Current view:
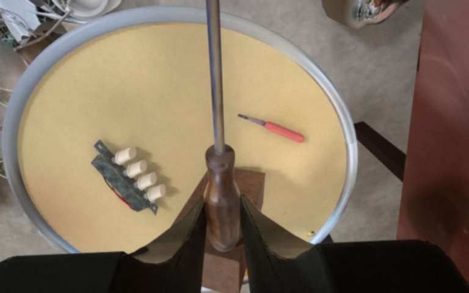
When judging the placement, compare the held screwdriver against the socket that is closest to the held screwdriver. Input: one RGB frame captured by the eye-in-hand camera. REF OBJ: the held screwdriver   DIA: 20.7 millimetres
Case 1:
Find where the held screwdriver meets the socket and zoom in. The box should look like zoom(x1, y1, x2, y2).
zoom(140, 100, 320, 280)
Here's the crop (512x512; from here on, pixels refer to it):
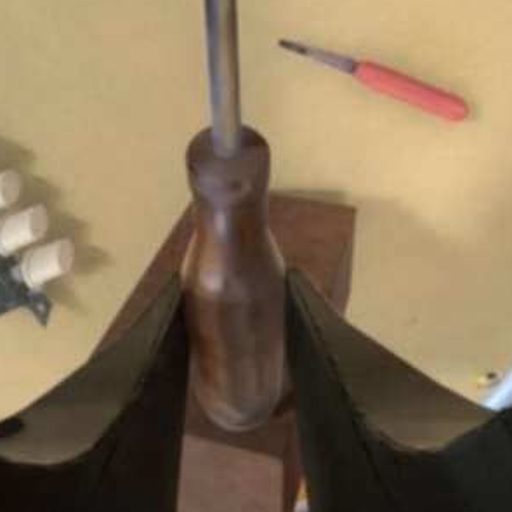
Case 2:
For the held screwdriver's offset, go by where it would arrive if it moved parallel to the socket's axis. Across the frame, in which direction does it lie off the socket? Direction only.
left
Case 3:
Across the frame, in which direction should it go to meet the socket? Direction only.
right
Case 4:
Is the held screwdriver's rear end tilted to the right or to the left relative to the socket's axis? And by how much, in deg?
0.3° left
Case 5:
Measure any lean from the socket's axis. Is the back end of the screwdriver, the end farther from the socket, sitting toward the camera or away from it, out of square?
Toward the camera
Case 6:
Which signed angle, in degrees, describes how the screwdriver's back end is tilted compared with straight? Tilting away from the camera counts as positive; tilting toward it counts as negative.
-11.3°
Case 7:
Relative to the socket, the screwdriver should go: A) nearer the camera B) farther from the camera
B
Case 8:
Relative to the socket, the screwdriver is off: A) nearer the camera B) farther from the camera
A
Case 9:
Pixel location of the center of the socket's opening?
[246, 369]
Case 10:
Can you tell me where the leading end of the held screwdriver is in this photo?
[239, 397]
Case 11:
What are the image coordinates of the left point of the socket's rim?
[206, 371]
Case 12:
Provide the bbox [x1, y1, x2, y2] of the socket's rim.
[206, 339, 286, 403]
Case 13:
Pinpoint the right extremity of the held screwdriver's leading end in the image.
[276, 396]
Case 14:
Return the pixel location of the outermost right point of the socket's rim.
[286, 368]
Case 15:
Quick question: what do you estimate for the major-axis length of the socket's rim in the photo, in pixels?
80
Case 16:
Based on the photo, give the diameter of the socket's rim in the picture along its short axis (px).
64
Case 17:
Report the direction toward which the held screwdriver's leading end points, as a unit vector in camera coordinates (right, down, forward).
[-0.01, 0.75, 0.66]
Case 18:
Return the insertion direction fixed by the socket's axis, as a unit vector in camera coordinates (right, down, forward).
[0.00, 0.87, 0.50]
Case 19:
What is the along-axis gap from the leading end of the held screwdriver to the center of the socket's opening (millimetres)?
4.9
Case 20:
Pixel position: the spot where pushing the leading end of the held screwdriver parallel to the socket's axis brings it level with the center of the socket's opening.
[240, 410]
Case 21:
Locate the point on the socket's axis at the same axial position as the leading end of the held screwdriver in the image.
[246, 357]
